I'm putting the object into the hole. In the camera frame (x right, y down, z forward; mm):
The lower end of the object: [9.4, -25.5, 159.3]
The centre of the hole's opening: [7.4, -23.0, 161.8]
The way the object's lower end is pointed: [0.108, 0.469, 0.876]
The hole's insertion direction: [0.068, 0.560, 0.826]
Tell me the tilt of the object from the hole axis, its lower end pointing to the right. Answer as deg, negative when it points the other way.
2

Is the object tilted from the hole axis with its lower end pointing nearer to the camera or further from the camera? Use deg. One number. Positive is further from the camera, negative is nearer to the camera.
6

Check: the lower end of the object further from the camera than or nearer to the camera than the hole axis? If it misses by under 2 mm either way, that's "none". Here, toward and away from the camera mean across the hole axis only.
none

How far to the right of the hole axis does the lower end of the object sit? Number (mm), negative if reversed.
2
